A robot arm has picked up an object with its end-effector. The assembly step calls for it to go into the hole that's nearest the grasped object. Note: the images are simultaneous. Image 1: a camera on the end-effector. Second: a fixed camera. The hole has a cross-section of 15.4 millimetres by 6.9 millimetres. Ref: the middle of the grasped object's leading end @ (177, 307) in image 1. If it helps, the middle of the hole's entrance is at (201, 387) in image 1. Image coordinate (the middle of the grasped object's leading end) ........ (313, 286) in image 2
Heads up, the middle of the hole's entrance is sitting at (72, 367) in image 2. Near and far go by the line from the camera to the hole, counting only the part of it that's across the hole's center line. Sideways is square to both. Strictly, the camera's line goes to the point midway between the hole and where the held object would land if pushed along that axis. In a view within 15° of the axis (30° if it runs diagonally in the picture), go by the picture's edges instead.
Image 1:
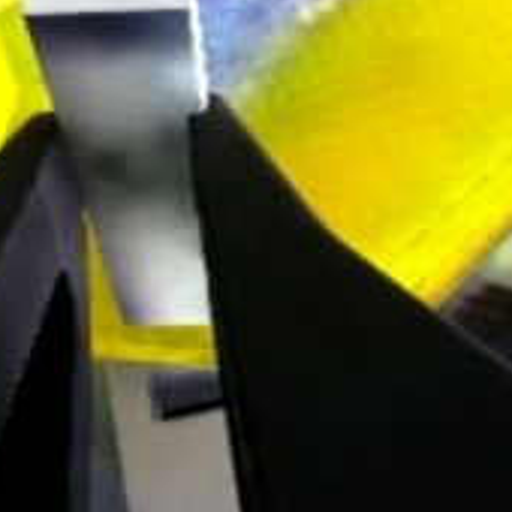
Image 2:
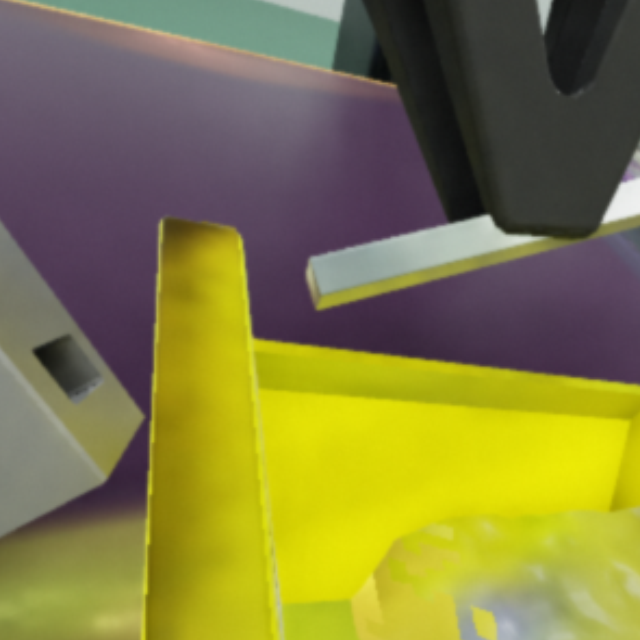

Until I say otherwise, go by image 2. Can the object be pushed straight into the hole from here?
Not yet. Tilt the object's back end 12° up in the image, pivoting on its leading end. Turn it 12° counterclockwise, as seen from its back end. Move the object 4.0 mm up in the image and 1.1 mm closer to the camera. Then slide it straight in.
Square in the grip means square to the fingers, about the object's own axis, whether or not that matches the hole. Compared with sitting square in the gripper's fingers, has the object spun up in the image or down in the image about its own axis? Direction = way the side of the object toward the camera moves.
up
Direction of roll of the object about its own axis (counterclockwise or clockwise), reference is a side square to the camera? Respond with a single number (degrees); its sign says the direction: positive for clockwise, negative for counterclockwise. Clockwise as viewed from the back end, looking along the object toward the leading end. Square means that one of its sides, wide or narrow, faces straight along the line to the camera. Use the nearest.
9
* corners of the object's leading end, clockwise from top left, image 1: (125, 290), (232, 288), (232, 324), (122, 326)
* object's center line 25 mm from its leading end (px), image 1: (153, 196)
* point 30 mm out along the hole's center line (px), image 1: (192, 340)
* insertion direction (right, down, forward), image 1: [0.04, 0.47, 0.88]
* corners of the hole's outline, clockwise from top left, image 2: (30, 349), (69, 333), (105, 380), (75, 406)
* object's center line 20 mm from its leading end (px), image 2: (453, 250)
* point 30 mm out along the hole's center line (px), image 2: (294, 256)
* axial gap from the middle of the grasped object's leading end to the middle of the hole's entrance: 30.5 mm
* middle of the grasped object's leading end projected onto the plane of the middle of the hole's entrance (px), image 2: (96, 395)
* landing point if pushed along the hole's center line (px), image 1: (190, 360)
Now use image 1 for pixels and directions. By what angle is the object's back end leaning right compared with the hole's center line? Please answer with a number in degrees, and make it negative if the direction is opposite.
-2
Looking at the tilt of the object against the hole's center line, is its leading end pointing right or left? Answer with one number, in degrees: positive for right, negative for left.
2
